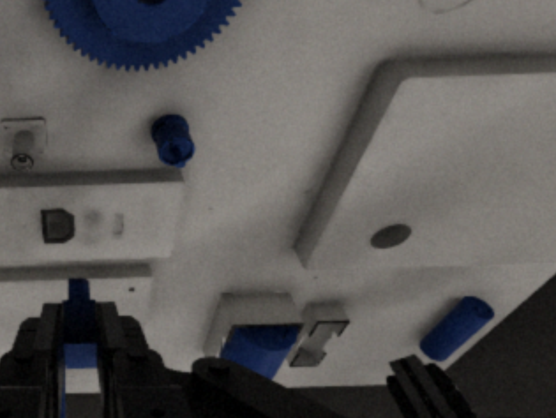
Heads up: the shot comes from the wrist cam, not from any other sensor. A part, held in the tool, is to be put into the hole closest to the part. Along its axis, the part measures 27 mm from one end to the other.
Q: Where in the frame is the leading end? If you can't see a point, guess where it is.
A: [79, 289]

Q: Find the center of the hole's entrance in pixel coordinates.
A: [58, 226]

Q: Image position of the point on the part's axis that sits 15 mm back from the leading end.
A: [80, 325]

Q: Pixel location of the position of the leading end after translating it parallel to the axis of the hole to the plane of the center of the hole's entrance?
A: [76, 226]

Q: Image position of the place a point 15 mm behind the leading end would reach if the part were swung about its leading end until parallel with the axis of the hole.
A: [80, 324]

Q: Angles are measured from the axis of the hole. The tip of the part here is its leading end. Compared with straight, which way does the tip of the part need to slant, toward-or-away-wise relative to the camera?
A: Away from the camera

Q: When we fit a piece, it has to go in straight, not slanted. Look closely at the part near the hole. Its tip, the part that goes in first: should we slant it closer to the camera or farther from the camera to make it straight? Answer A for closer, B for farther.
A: B

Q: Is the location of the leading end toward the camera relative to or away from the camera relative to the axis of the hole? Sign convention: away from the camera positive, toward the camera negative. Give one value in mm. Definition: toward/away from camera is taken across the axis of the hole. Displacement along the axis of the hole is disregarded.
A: -0.2

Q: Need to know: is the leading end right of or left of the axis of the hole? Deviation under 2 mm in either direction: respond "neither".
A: Right

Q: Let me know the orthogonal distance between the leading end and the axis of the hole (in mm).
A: 8.4 mm
